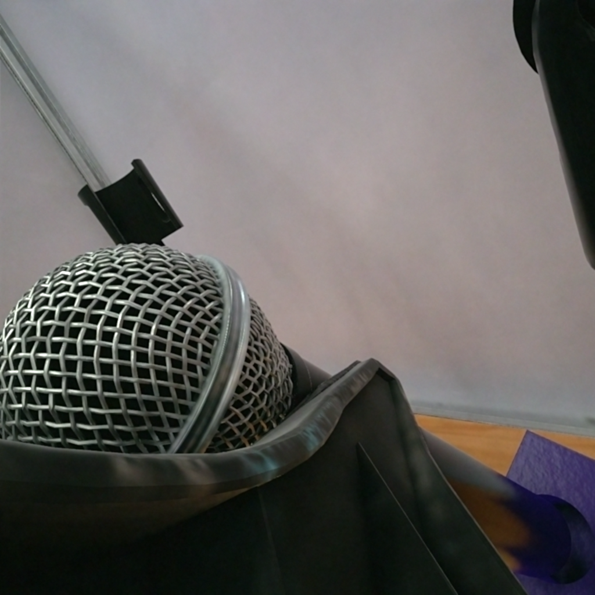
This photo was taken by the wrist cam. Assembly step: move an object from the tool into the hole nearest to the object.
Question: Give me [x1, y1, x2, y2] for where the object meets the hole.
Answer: [435, 435, 595, 595]
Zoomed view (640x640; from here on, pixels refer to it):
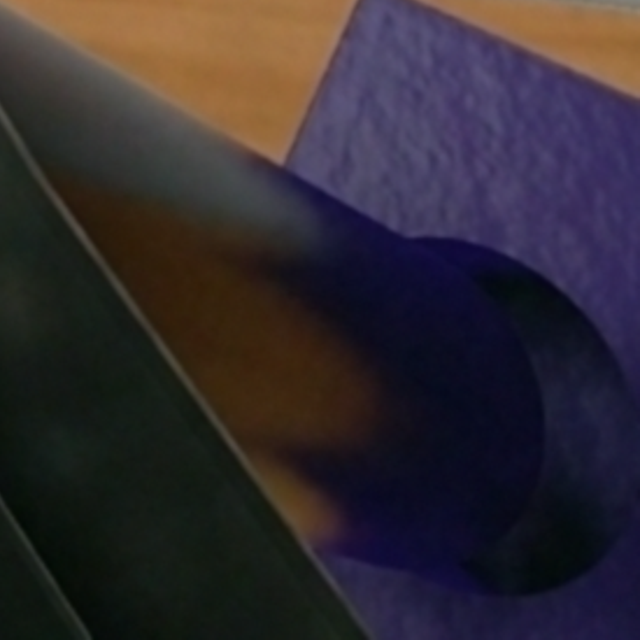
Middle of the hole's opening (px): (454, 407)
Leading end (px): (379, 395)
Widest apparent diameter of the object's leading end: 359 px
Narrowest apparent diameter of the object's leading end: 294 px
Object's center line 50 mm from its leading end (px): (200, 319)
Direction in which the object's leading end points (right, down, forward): [0.67, 0.46, 0.58]
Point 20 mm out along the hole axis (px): (401, 389)
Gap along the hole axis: 16.4 mm
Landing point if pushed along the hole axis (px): (422, 410)
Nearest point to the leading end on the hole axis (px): (411, 392)
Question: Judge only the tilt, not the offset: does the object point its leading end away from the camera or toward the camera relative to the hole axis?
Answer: Toward
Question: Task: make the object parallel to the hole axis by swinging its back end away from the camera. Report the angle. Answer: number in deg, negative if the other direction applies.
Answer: -2
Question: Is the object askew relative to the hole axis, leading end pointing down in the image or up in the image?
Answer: Down
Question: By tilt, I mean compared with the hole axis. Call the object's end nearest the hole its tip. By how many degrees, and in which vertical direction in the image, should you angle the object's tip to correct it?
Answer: 2° up
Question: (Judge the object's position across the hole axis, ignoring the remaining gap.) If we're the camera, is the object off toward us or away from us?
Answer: away from us
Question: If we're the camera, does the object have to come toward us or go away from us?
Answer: toward us
